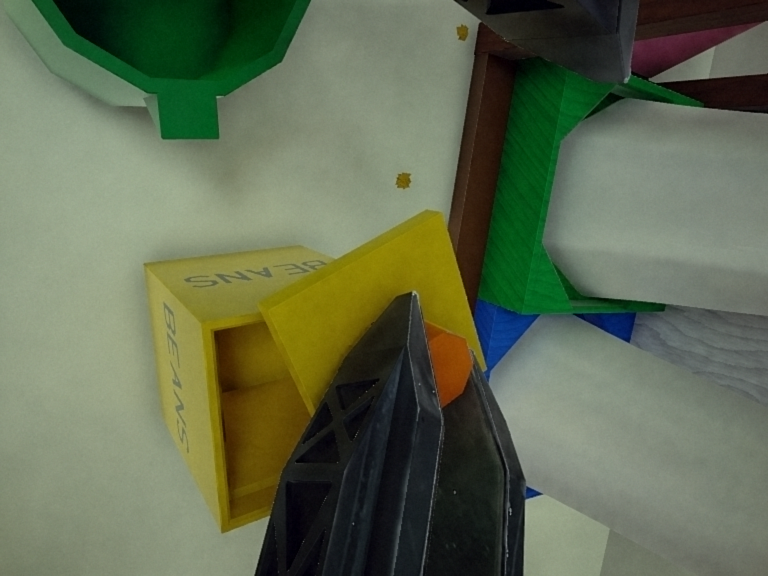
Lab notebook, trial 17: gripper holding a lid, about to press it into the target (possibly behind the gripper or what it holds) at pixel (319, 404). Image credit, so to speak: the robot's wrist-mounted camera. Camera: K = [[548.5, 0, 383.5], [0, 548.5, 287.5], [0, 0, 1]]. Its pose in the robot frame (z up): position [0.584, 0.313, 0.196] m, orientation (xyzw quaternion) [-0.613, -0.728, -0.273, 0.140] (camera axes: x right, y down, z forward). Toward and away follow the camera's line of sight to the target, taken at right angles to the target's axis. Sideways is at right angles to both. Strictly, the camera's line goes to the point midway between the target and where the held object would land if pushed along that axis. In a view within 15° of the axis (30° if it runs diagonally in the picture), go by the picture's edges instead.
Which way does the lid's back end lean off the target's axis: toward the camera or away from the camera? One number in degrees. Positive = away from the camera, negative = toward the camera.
0
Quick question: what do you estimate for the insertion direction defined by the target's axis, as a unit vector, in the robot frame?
[0.00, 0.00, -1.00]
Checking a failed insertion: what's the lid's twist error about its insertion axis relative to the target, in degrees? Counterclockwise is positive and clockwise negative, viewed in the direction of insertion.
21°
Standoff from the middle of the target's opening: 4.7 mm
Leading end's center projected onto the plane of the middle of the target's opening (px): (365, 328)
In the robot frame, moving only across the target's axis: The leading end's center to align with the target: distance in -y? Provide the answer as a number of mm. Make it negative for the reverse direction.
8.7
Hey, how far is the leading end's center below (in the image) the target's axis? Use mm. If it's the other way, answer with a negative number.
-21.5
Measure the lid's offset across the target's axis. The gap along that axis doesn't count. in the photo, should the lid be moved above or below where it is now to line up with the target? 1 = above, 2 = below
2
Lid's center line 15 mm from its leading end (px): (411, 354)
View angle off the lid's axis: 37°
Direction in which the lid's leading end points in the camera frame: [-0.53, -0.23, 0.82]
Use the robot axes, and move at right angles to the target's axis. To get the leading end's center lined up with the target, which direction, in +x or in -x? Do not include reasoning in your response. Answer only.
+x
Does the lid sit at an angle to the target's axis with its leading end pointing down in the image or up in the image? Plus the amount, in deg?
0°
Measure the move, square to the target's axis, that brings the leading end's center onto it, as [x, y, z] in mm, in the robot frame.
[19.8, -8.7, 0.0]
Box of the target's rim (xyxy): [212, 295, 401, 524]
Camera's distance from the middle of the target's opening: 13.8 cm
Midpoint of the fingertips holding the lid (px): (426, 328)
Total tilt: 0°
